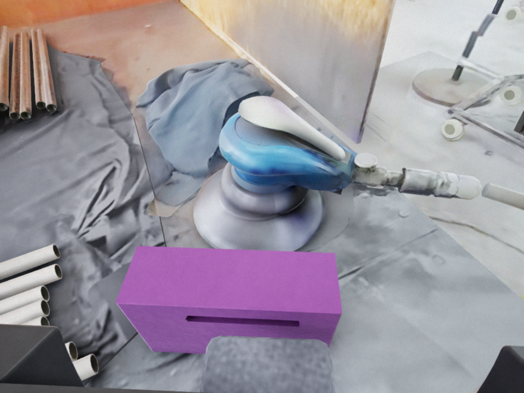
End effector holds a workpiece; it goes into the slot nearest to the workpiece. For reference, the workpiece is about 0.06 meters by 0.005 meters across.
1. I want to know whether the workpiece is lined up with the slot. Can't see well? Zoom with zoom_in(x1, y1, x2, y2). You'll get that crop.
zoom_in(140, 123, 410, 393)
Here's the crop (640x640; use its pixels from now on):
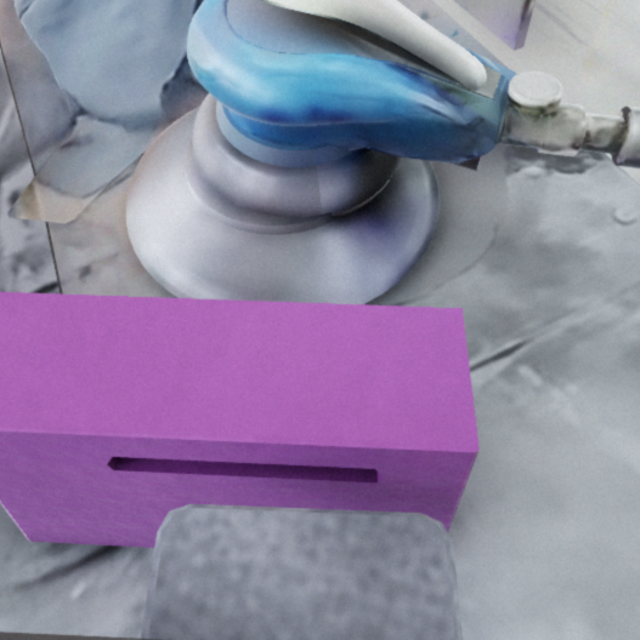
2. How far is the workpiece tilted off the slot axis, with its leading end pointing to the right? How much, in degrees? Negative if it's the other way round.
-1
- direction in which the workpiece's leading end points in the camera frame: [0.04, -0.70, 0.71]
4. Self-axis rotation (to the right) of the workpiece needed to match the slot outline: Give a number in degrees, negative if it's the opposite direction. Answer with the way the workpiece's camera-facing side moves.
0
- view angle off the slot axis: 68°
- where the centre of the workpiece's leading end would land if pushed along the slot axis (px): (306, 460)
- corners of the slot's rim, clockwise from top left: (103, 456), (383, 469), (380, 483), (109, 470)
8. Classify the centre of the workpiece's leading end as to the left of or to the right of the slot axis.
right
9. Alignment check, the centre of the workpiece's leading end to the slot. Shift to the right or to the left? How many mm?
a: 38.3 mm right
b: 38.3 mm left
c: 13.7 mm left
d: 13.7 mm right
c
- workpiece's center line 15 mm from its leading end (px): (302, 586)
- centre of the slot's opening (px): (243, 469)
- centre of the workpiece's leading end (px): (304, 508)
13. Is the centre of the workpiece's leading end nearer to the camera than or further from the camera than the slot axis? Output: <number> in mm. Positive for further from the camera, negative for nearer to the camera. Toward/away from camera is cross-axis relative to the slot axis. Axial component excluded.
-7.4
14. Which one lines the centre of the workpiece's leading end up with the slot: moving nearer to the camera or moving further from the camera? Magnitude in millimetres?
further, 7.4 mm
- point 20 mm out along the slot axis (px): (234, 565)
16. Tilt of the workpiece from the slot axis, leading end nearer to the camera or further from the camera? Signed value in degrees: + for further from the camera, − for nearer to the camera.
2
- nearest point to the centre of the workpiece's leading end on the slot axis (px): (239, 516)
